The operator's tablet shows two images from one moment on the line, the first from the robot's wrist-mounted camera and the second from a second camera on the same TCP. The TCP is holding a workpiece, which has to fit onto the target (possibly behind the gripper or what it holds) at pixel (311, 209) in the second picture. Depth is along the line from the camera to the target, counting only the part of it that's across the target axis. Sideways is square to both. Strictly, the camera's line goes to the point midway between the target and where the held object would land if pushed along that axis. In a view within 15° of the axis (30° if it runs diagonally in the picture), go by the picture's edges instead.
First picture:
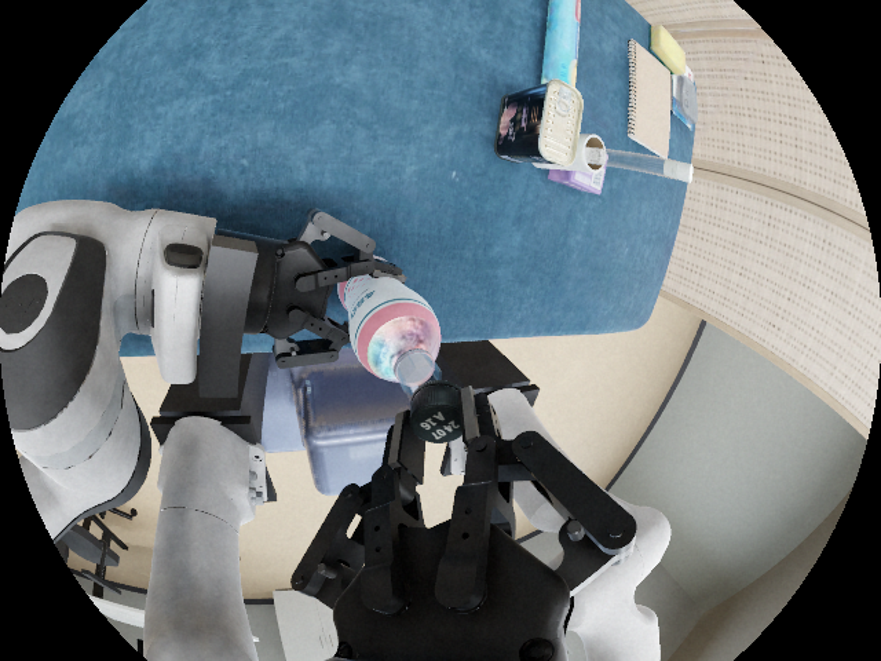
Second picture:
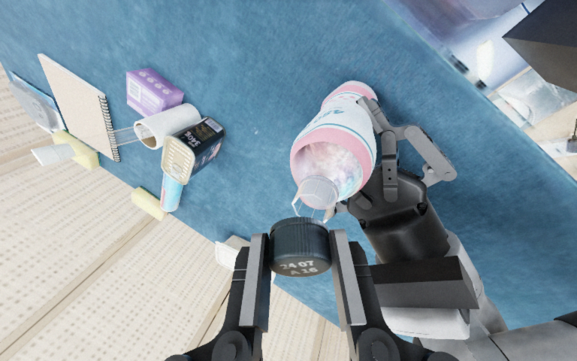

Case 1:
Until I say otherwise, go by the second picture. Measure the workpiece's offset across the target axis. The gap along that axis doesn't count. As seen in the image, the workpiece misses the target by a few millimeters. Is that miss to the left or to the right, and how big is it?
To the left, 2 mm
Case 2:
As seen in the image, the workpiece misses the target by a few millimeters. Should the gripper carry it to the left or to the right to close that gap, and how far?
To the right, 2 mm
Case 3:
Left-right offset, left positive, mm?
2 mm
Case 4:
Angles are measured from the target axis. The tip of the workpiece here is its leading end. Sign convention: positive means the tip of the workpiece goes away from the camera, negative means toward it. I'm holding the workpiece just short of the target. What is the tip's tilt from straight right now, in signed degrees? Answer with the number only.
-6
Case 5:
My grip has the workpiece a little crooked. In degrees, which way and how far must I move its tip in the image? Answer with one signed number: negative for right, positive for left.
-21°
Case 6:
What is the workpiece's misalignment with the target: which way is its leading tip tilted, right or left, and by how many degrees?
Left, 21 degrees
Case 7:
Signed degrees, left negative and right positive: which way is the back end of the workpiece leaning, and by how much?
+21°
